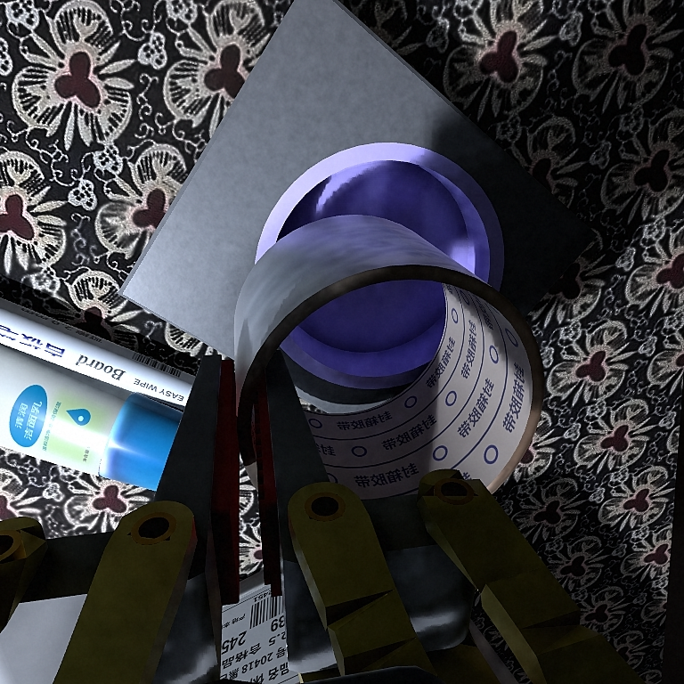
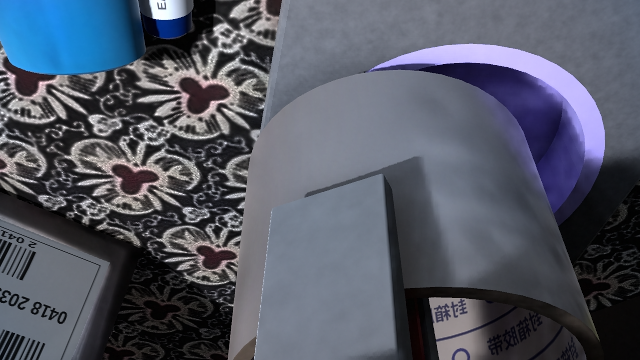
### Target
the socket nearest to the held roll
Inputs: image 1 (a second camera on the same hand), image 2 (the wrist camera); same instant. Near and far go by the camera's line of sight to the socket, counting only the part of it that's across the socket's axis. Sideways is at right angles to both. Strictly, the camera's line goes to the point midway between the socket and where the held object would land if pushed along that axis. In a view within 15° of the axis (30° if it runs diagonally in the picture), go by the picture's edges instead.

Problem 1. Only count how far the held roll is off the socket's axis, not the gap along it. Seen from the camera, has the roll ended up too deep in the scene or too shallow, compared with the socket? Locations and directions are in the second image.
Too shallow
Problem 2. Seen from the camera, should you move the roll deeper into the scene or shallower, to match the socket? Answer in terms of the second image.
Deeper
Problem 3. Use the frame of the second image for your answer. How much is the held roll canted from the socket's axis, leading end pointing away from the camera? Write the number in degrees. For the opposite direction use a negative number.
-4
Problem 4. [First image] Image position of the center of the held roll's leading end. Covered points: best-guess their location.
(348, 326)
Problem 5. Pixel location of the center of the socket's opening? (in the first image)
(382, 277)
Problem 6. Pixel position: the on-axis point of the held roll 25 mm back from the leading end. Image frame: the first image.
(364, 357)
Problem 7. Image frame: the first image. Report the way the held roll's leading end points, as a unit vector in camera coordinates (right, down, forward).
[-0.19, -0.41, 0.89]
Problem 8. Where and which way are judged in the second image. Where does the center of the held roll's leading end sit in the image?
(387, 180)
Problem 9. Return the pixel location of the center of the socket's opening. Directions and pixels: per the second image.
(447, 176)
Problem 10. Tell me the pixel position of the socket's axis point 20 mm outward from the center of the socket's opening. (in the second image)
(457, 225)
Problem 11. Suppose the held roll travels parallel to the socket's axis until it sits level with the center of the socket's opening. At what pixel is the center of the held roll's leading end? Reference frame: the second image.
(385, 161)
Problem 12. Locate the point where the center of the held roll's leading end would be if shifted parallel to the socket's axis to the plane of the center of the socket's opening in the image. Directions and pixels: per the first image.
(345, 317)
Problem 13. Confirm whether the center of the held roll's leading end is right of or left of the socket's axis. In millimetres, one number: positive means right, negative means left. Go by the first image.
-19
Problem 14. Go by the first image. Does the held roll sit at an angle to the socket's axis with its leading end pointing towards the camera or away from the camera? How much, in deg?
3 deg towards
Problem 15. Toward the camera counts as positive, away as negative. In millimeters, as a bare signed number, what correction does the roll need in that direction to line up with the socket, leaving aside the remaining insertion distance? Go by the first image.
7
